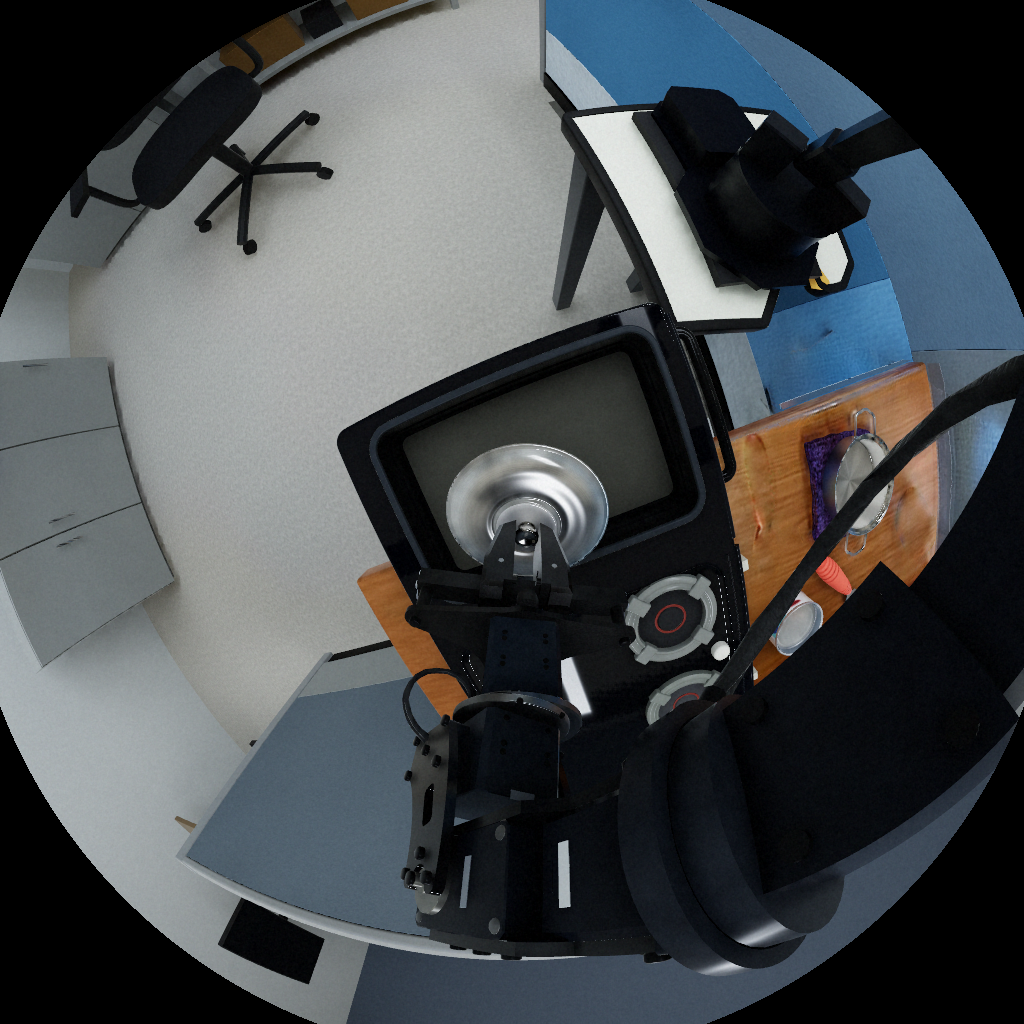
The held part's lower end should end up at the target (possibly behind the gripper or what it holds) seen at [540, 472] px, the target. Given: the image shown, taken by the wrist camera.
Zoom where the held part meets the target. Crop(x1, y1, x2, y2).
crop(100, 100, 650, 650)
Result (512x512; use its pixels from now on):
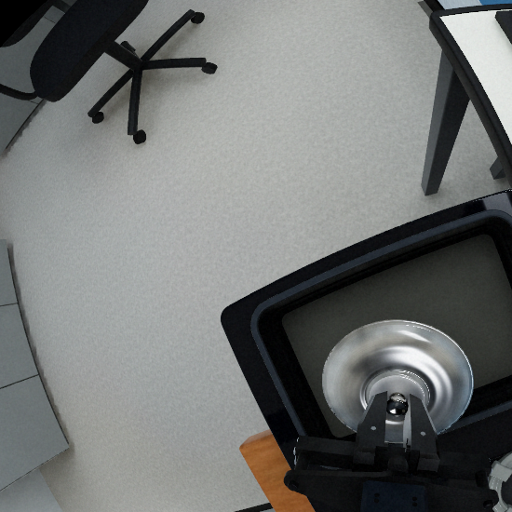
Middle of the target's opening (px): (410, 346)
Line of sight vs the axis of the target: 9°
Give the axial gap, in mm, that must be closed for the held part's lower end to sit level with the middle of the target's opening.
Hard to tell when looking along the axis: about 33 to 60 mm. A look from the side would settle it.
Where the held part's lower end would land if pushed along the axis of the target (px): (398, 370)
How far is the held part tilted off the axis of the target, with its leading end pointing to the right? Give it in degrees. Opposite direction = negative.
0
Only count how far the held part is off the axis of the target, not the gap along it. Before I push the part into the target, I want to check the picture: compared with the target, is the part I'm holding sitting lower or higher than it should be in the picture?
lower
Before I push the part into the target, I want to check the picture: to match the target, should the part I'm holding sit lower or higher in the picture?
higher
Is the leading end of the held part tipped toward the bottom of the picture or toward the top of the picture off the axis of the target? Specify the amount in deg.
Up, 20°
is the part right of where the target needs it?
no
